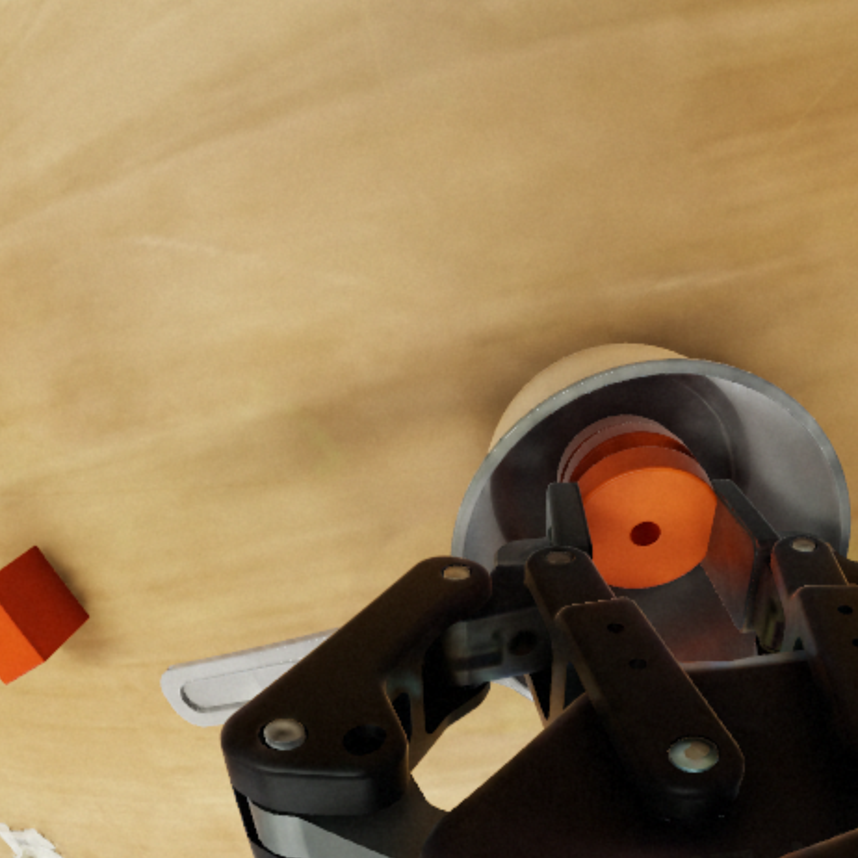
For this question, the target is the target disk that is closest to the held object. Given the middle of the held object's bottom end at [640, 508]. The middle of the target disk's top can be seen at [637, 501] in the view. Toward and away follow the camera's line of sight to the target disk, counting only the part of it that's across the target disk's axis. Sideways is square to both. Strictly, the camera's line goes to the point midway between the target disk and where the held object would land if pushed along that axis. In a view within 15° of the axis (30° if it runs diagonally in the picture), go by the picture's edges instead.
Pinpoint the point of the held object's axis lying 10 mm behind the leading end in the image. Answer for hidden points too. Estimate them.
[646, 533]

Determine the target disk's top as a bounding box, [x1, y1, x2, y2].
[565, 432, 706, 565]

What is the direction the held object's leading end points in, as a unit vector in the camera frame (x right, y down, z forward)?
[0.03, -0.36, 0.93]

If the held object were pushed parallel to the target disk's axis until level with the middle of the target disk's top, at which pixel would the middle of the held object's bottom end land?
[636, 501]

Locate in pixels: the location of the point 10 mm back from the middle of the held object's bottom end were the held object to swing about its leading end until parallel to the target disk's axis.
[647, 524]

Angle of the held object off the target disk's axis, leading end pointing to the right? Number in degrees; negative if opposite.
6

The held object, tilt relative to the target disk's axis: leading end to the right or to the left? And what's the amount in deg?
right, 6°

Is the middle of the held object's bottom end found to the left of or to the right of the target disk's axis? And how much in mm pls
0 mm

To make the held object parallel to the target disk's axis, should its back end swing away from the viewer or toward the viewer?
toward

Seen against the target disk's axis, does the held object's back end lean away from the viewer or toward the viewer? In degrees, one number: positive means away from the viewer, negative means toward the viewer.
12

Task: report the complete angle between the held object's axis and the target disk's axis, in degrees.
14°
